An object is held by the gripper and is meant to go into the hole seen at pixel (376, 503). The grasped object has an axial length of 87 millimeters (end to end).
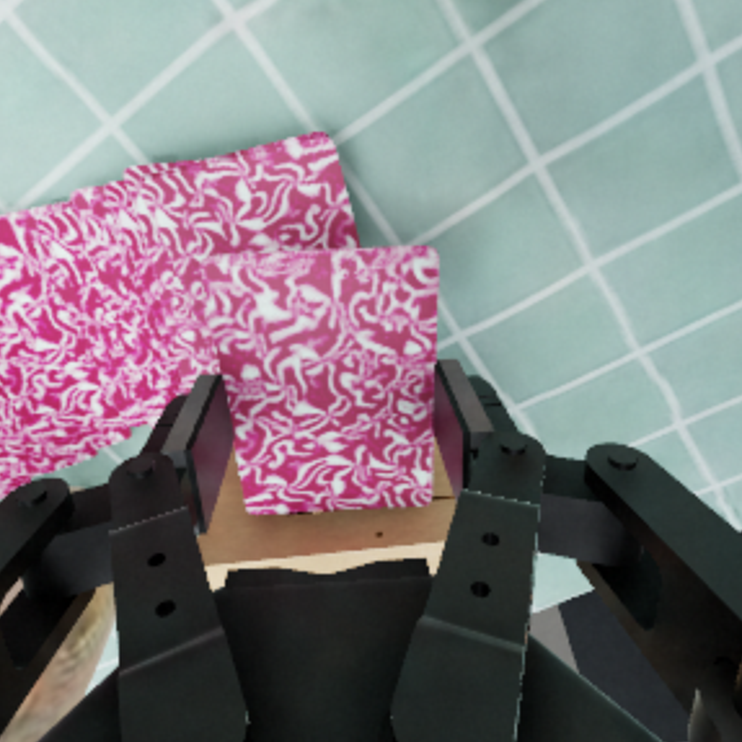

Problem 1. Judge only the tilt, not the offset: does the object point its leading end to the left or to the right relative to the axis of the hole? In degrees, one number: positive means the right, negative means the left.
-4.1
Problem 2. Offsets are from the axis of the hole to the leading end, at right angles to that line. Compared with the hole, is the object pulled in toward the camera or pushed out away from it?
Pulled in
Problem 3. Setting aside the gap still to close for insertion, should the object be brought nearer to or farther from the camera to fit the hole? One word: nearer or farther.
farther
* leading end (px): (339, 510)
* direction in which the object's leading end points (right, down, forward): [0.06, 0.88, 0.47]
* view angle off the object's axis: 41.0 degrees
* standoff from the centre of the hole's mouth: 3 mm
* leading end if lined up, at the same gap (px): (375, 496)
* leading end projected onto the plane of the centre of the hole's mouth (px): (340, 516)
